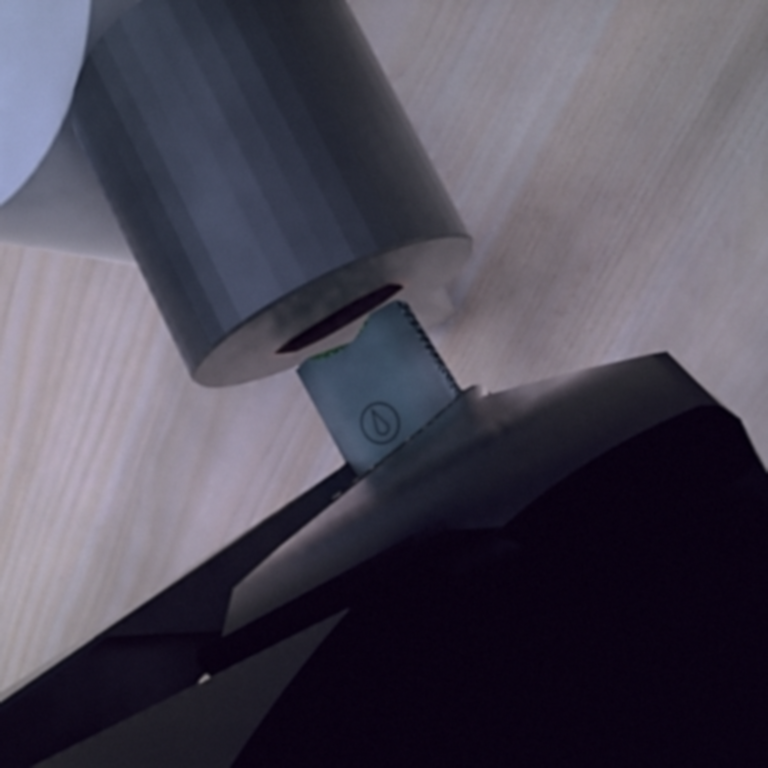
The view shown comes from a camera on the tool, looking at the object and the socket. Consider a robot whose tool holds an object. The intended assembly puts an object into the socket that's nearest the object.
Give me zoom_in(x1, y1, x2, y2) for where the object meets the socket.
zoom_in(220, 250, 490, 520)
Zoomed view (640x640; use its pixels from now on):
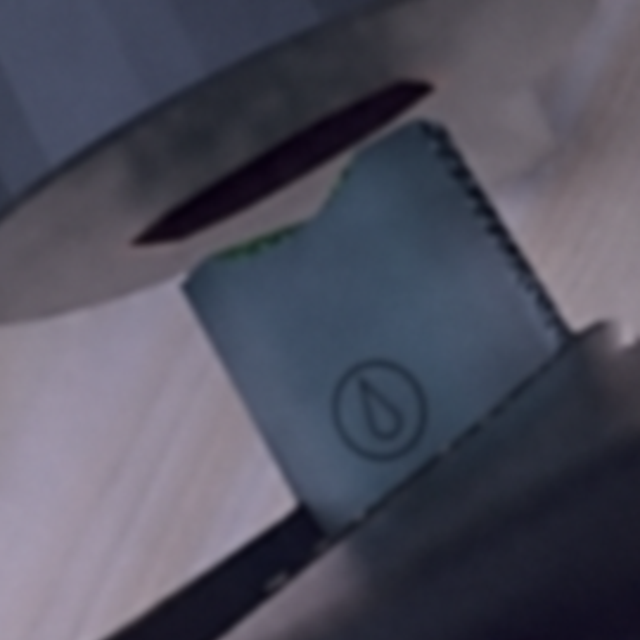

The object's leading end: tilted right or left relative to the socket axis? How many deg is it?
left, 3.3°

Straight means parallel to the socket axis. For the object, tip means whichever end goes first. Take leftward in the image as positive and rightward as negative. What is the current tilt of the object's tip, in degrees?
3.3°

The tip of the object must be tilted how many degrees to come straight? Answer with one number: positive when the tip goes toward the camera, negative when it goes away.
+3.8°

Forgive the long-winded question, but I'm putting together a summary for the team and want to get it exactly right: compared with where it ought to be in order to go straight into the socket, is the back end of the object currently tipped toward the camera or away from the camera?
Toward

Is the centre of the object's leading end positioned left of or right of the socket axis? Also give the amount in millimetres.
right, 0.7 mm

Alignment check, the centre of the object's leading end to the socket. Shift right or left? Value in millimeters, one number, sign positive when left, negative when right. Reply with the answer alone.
+0.7

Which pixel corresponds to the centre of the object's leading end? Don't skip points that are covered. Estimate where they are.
(311, 206)

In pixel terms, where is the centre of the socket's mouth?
(282, 166)

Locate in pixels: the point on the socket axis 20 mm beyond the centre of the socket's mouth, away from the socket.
(397, 396)

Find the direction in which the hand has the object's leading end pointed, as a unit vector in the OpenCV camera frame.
[-0.50, -0.86, 0.14]

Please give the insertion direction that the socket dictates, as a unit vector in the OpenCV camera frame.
[-0.45, -0.89, 0.08]

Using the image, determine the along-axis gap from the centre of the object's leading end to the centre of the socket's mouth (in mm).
3.6 mm

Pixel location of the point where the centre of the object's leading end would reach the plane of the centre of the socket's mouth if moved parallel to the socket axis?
(291, 165)
